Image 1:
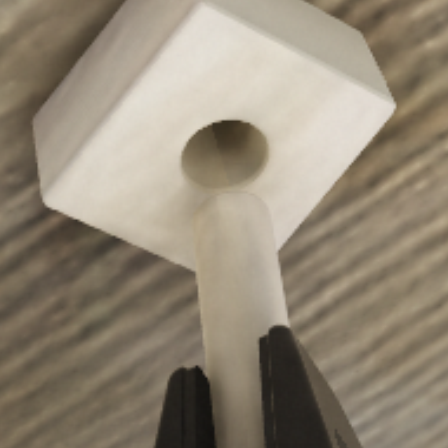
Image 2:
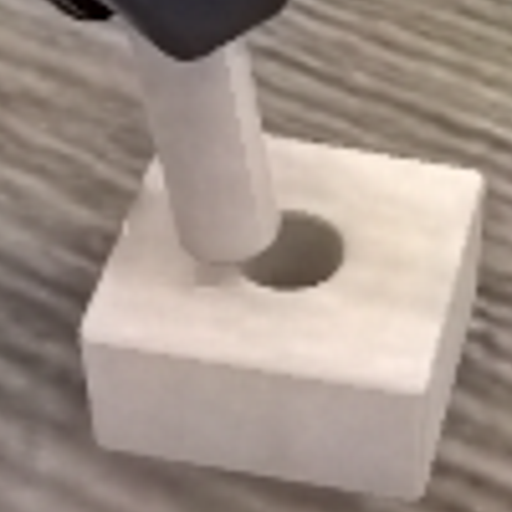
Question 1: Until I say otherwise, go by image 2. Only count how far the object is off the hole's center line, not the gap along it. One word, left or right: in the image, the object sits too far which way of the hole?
left
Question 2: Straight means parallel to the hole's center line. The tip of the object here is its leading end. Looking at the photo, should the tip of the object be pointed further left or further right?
It should be pointed further left.
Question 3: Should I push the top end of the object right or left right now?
Right
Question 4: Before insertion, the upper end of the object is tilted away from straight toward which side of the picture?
Left
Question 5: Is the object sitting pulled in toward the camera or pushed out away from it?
Pulled in toward the camera, 1.8 mm.
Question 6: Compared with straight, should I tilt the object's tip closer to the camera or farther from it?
Farther from the camera.
